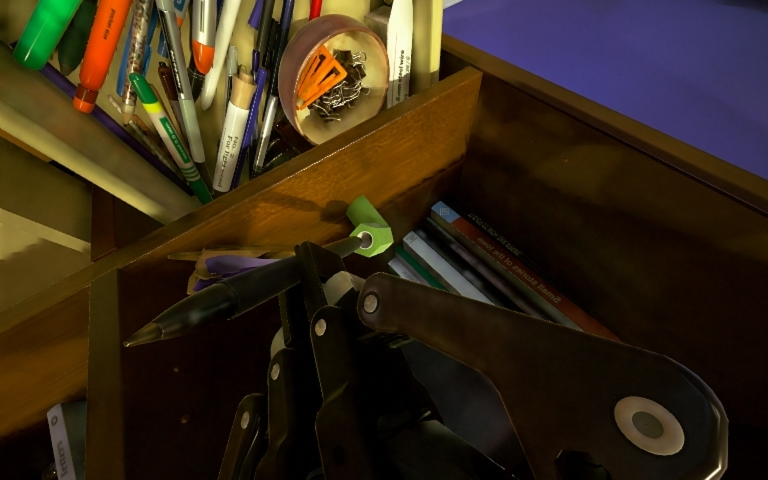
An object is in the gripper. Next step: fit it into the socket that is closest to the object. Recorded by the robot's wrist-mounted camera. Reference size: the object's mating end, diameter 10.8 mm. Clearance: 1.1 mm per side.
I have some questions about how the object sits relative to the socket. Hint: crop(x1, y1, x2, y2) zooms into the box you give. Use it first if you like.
crop(300, 190, 400, 290)
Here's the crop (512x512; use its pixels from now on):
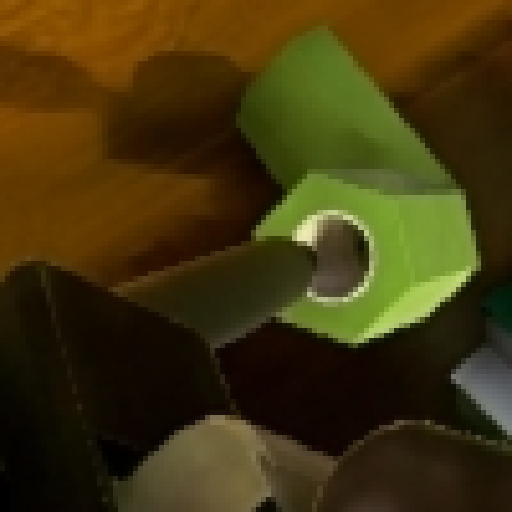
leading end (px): [301, 261]
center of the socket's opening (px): [331, 257]
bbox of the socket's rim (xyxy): [292, 215, 370, 299]
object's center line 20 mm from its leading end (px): [253, 282]
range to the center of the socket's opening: 19.1 cm
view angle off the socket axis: 22 degrees
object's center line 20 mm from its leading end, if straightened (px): [243, 271]
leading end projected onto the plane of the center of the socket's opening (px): [321, 257]
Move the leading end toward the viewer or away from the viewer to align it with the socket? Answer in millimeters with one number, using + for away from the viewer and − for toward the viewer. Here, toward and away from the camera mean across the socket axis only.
-1.7
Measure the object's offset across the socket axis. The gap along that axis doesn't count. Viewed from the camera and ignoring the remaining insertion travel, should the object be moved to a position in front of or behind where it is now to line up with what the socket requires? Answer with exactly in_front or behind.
in_front
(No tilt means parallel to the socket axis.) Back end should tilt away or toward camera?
away
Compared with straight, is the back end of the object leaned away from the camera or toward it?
Toward the camera
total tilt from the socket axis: 6 degrees
